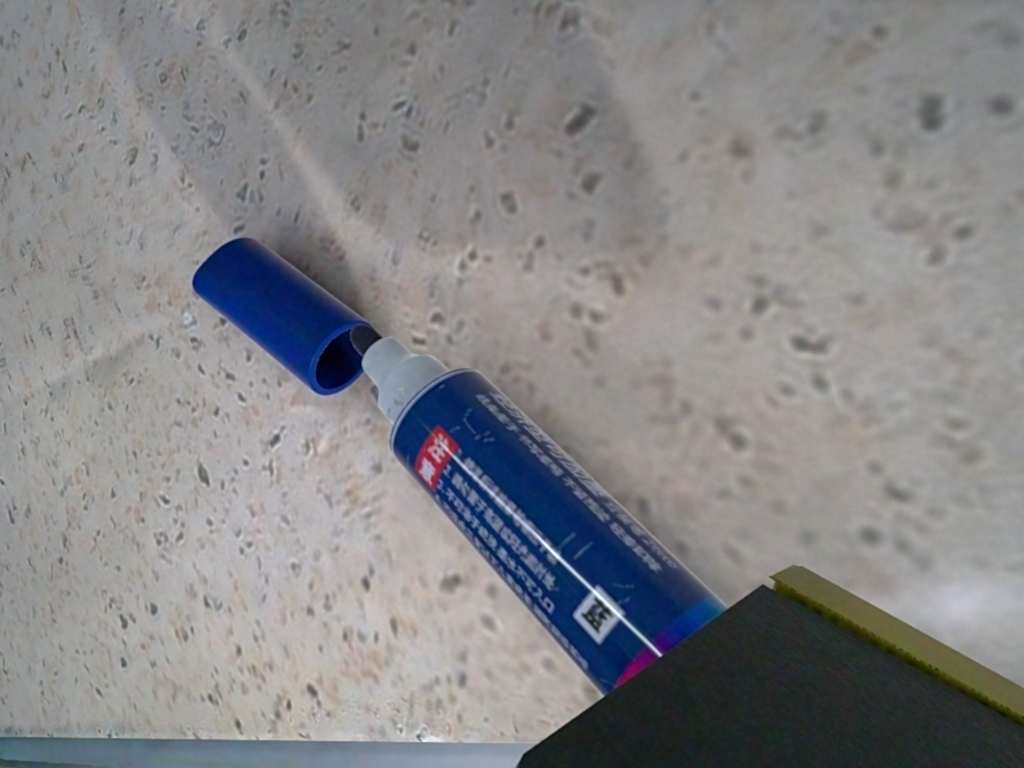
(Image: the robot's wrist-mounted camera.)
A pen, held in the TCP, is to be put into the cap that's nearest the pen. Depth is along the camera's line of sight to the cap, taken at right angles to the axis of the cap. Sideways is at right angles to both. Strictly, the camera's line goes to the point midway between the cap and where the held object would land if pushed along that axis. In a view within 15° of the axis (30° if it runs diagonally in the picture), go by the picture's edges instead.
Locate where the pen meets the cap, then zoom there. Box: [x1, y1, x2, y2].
[240, 160, 530, 450]
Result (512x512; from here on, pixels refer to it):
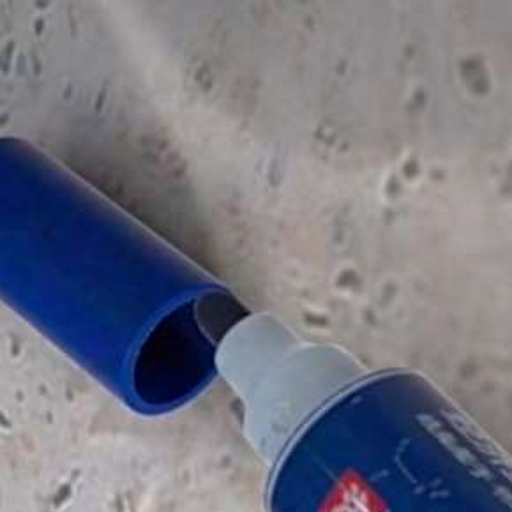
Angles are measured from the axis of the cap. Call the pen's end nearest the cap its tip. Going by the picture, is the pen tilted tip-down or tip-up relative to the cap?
tip-up
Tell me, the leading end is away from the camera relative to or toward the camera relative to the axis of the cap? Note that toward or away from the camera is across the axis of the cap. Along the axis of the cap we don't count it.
Toward
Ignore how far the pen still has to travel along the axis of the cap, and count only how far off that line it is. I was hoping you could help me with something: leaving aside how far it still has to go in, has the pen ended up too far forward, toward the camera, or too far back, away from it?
forward
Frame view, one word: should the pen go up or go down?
down
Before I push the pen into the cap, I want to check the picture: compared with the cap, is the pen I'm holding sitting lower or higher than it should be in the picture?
higher
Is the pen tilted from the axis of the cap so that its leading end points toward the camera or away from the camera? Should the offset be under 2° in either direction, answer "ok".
Away
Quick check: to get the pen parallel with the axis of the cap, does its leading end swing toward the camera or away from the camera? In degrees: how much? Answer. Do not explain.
4.4° toward
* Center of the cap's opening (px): (183, 351)
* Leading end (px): (202, 297)
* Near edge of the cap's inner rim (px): (153, 329)
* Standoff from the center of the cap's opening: 3.8 mm
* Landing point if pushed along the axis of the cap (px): (176, 277)
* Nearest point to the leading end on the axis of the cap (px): (208, 371)
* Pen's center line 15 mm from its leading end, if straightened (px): (312, 380)
